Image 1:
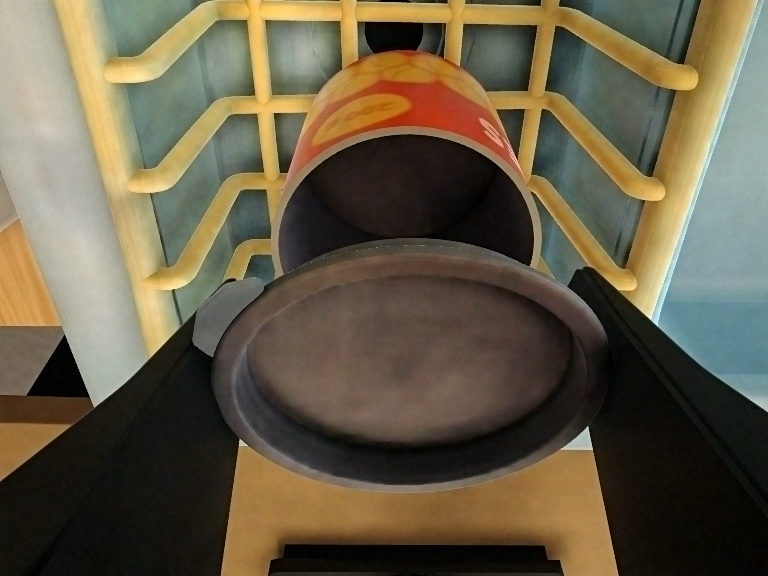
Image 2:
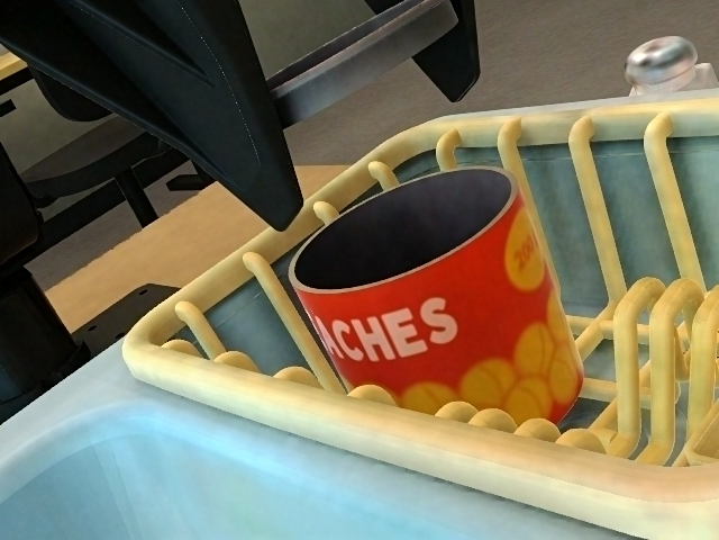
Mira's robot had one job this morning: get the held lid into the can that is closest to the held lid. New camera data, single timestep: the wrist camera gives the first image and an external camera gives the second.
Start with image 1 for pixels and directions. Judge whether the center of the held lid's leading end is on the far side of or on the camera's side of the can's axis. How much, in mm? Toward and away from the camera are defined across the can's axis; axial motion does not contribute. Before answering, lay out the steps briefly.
Image 1: leading end at (408, 360), can at (405, 253)
Image 2: leading end at (348, 81), can at (401, 226)
Let g be the gap along the axis, d the offset away from image 1's camera, and s the offset to the right in image 1
s ≈ -0.4 mm
In image 1 it looks 19.1 mm out along the axis: 0.55 g + 0.84 d = 19.1
In image 2 it looks 36.0 mm out along the axis: 0.93 g + 0.27 d - 0.23 s = 36.0
Solving: g = 39.5 mm, d = -3.1 mm
Final answer: camera's side, 3.1 mm
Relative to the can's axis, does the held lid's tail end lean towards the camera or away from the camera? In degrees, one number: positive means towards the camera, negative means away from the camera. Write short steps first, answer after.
Leading end at (408, 360)
10 mm back along its center line: (410, 408)
If it were straight, that would be at (410, 402)
The difference has a component of 6.2 px away from the camera
At about 4.19 px/mm, that's 6.2 / 4.19 = 1.5 mm
Its tail end leans asin(1.5 / 10) = 9° that way, so its leading end points towards the camera
Final answer: -9
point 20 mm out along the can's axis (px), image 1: (408, 306)
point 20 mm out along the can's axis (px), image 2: (370, 156)
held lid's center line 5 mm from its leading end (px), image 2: (337, 62)
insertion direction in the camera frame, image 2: [0.39, 0.84, 0.38]
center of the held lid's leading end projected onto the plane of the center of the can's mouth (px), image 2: (410, 225)
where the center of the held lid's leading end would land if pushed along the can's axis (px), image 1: (403, 242)
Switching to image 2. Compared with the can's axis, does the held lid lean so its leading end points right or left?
right
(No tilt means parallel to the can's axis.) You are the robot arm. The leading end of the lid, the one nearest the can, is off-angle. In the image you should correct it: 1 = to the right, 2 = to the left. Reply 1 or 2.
2
